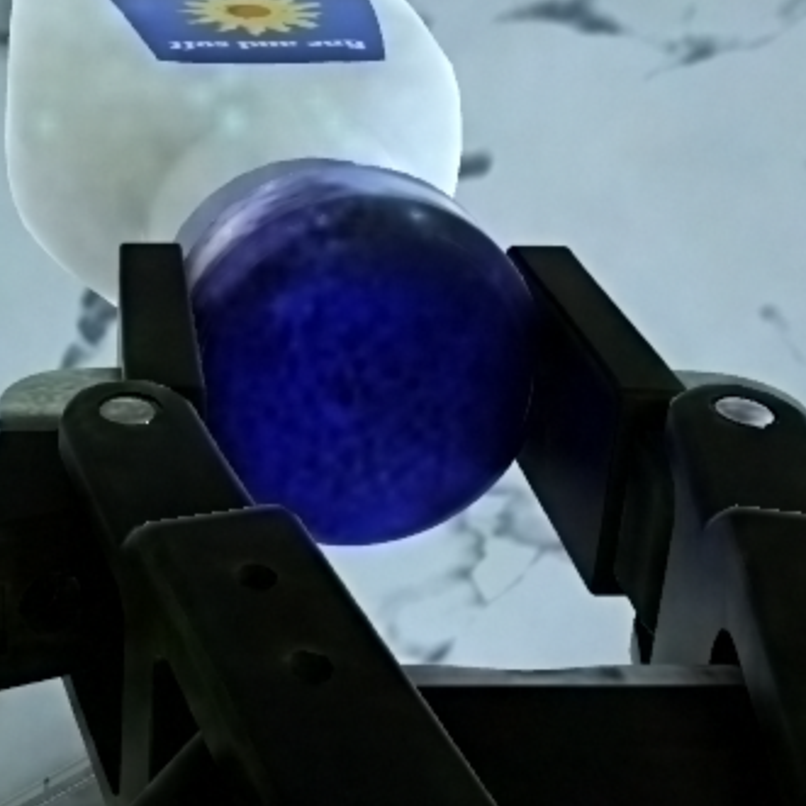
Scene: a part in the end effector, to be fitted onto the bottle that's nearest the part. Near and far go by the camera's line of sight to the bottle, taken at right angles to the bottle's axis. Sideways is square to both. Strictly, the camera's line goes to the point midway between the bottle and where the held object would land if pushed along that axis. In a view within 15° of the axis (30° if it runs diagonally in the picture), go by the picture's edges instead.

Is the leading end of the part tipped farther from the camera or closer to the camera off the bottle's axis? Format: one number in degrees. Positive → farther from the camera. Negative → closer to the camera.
8
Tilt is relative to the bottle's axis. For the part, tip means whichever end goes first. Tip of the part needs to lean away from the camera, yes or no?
No
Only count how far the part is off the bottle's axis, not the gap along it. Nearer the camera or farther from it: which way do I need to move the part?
Farther from it.
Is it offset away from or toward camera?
Toward
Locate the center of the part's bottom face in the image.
(336,330)
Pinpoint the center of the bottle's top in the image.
(300,290)
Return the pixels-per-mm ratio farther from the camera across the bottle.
7.0
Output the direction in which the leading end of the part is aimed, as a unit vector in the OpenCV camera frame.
[-0.02, -0.26, 0.97]
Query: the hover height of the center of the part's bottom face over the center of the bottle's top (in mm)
16.3
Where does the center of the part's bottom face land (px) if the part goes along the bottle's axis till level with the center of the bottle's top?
(307,268)
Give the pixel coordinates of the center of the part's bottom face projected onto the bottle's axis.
(329,354)
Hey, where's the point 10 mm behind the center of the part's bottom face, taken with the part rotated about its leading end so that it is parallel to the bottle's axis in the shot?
(357,374)
